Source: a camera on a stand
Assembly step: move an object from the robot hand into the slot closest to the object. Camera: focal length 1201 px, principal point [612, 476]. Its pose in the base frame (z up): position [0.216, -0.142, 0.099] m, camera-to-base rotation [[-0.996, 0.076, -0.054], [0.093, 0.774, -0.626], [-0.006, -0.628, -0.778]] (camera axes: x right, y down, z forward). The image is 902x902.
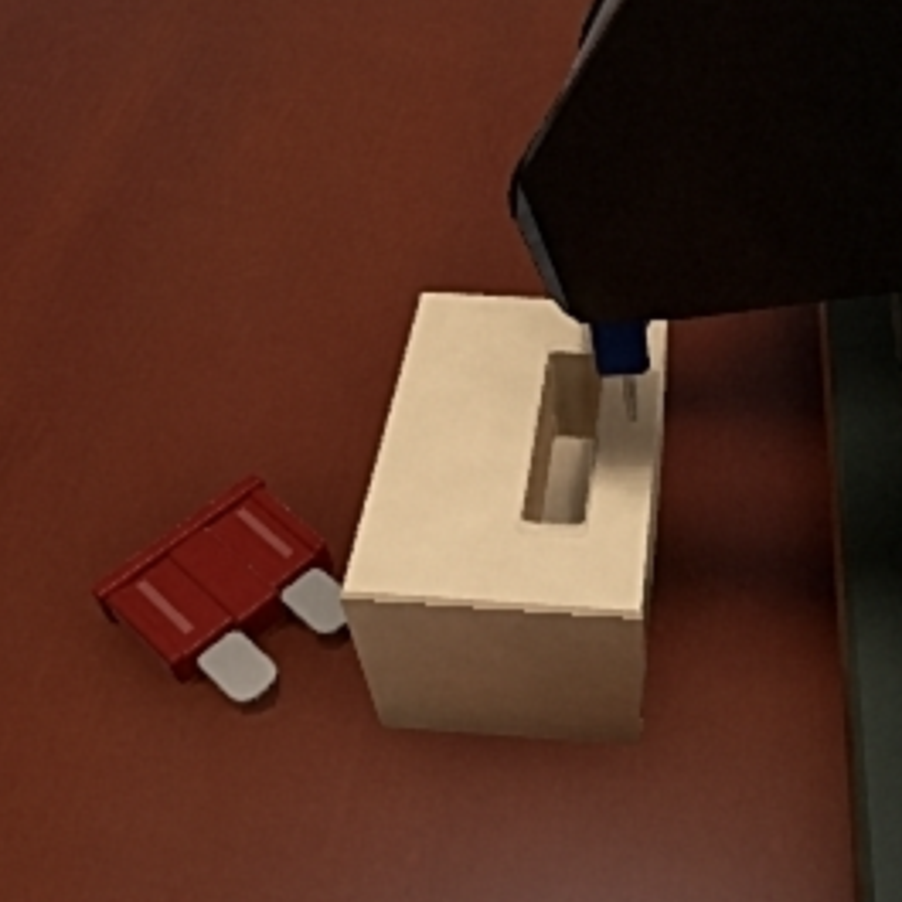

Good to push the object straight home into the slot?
No. Swing the object's rear end 6° right and 7° closer to the camera, pivoting on its lower end. Twist it 5° clockwise, as seen from its rear end. Move the object 5.9 mm left and 4.6 mm closer to the camera. Then guide it straight in.
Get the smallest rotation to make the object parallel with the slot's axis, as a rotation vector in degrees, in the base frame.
[-8, -6, 0]
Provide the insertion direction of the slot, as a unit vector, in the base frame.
[0.00, 0.00, -1.00]
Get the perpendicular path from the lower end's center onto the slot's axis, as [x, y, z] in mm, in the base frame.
[6.2, 4.2, 0.0]
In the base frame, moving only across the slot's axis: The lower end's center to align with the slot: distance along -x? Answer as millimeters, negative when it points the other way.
-6.2
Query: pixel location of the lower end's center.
[632, 374]
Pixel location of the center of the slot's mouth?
[565, 433]
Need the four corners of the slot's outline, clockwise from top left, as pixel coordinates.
[548, 351], [605, 354], [584, 525], [520, 521]
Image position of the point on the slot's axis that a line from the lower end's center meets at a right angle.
[564, 415]
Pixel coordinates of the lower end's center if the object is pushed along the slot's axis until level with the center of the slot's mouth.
[632, 392]
